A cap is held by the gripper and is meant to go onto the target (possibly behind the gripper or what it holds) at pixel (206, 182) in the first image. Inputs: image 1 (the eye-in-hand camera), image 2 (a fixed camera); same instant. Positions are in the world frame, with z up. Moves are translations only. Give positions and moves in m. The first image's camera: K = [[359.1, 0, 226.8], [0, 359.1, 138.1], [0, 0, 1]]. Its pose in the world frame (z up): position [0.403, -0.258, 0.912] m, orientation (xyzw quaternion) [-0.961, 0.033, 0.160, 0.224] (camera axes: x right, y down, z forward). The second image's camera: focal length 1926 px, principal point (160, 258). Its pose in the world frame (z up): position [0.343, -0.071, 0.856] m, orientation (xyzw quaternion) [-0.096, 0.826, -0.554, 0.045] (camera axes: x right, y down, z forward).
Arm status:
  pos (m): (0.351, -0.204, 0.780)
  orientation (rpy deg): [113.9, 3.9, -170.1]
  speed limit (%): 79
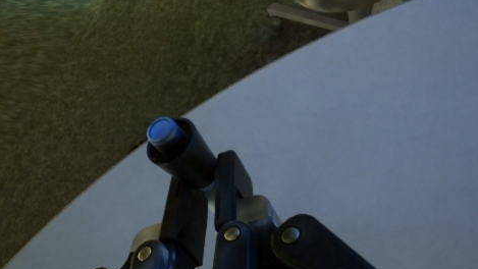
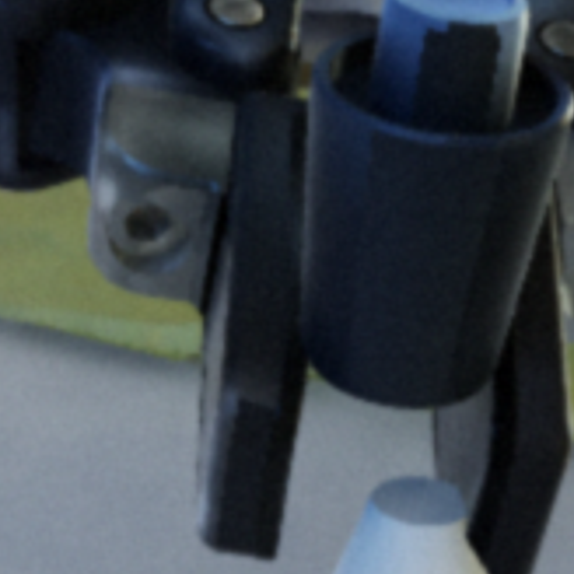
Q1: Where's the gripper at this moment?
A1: (0.351, -0.204, 0.780)
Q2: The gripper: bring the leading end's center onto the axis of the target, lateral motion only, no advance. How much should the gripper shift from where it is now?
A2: (-0.003, 0.000, 0.000)
